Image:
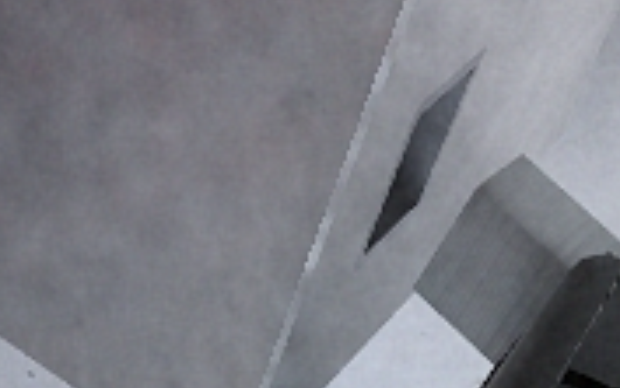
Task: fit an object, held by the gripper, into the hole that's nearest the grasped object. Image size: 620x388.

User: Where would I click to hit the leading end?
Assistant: (465, 223)
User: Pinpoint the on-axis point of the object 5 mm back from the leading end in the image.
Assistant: (513, 266)
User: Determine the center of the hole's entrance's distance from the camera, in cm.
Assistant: 11.9 cm
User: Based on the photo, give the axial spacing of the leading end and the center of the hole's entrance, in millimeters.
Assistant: 5.8 mm
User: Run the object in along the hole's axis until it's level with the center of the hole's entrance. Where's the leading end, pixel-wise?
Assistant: (403, 183)
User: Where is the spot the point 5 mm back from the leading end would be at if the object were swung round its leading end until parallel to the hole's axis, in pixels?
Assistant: (520, 258)
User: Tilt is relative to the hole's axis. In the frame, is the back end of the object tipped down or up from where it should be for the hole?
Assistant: down
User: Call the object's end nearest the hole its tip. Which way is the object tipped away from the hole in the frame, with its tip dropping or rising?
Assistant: rising
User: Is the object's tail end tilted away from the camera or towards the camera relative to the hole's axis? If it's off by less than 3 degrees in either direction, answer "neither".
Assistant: neither
